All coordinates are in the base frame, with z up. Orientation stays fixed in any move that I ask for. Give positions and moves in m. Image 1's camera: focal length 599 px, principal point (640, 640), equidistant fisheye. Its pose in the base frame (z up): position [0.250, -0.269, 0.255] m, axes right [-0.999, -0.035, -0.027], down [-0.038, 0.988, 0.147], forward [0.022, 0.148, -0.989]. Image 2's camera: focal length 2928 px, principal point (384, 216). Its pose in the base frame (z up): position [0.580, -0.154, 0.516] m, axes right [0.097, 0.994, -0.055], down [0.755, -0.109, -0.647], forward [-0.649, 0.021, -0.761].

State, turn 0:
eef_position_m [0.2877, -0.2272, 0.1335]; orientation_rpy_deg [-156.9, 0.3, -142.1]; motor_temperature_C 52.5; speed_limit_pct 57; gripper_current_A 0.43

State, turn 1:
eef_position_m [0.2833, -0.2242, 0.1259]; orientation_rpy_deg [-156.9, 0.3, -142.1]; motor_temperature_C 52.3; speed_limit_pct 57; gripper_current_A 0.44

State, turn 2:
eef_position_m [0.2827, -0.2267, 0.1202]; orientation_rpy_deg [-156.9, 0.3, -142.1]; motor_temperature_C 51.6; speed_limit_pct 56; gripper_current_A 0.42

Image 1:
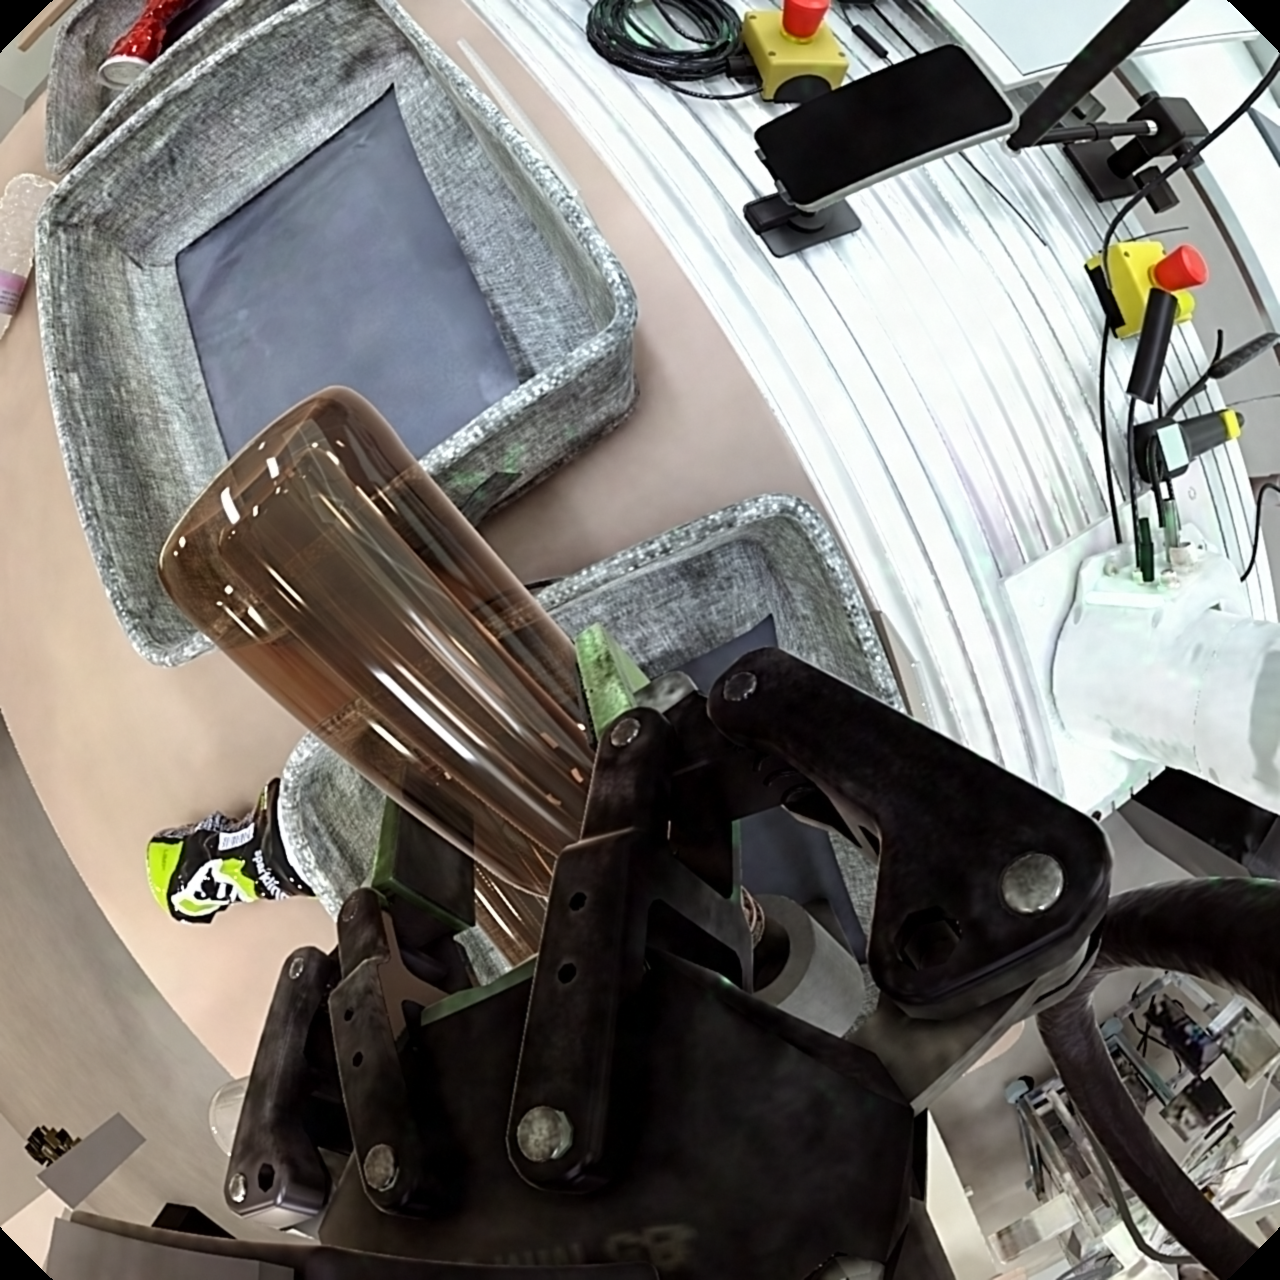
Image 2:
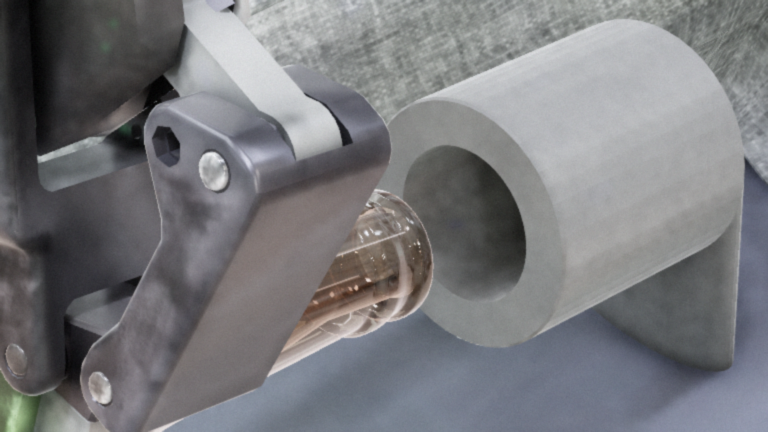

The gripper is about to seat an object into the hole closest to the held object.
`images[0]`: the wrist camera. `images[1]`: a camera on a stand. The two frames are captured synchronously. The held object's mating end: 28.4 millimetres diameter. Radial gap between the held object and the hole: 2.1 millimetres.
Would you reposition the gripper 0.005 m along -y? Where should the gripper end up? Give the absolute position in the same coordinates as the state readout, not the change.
[0.2827, -0.2317, 0.1202]

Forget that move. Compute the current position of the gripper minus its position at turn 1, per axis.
[-0.0006, -0.0025, -0.0057]

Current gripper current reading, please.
0.42 A

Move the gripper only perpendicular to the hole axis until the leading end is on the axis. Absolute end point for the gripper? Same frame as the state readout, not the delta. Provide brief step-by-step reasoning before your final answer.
Now at [0.2827, -0.2267, 0.1202]
Move by [0.0019, 0.0022, 0.0014]
x: 0.2827 + 0.0019 = 0.2846
y: -0.2267 + 0.0022 = -0.2245
z: 0.1202 + 0.0014 = 0.1216
=> [0.2846, -0.2245, 0.1216]
